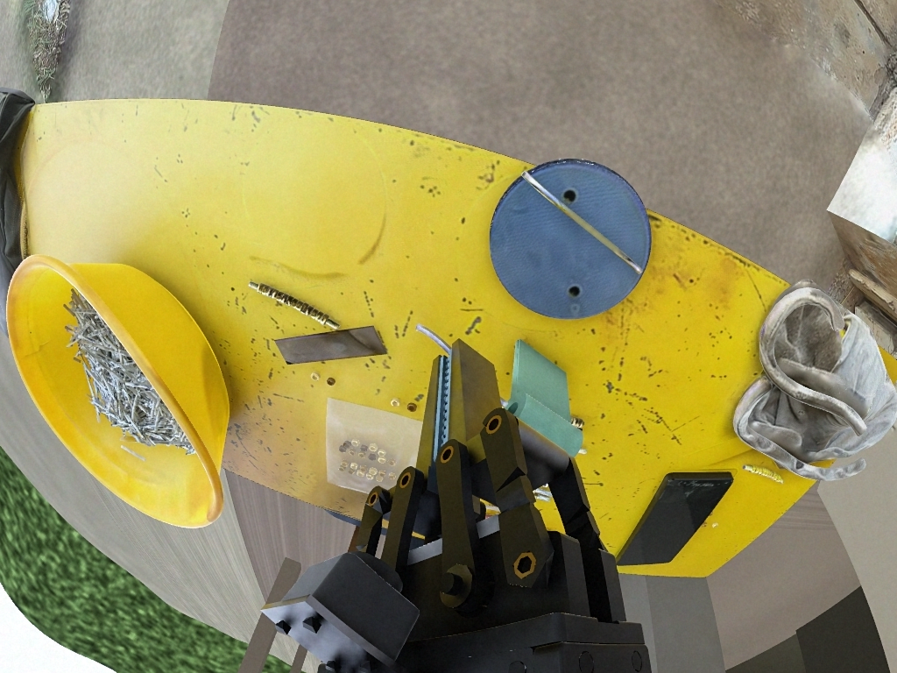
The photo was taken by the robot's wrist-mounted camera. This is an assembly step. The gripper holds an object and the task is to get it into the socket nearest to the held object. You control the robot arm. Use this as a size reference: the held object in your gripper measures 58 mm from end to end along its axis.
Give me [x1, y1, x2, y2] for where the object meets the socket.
[460, 340, 560, 440]
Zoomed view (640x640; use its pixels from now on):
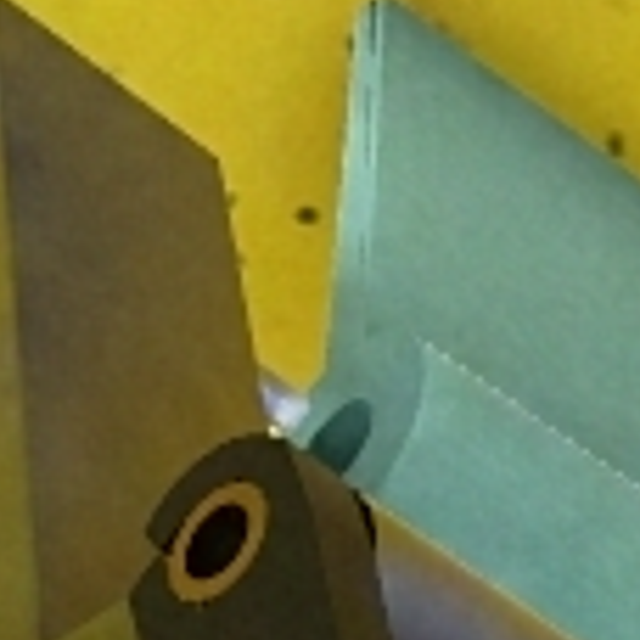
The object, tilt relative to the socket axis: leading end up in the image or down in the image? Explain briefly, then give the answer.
Leading end at (300, 421)
10 mm back along its center line: (207, 334)
If it were straight, that would be at (197, 354)
The difference has a component of 22.7 px up in the image
At about 13.44 px/mm, that's 22.7 / 13.44 = 1.7 mm
Its back end leans asin(1.7 / 10) = 10° that way, so its leading end points down in the image
Answer: Down
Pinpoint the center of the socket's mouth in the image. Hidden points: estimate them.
(332, 448)
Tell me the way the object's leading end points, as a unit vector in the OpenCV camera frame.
[0.72, 0.69, 0.08]
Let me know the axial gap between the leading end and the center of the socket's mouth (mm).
2.8 mm
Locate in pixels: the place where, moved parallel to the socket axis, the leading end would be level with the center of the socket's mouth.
(328, 439)
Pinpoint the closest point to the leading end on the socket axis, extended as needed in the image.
(304, 430)
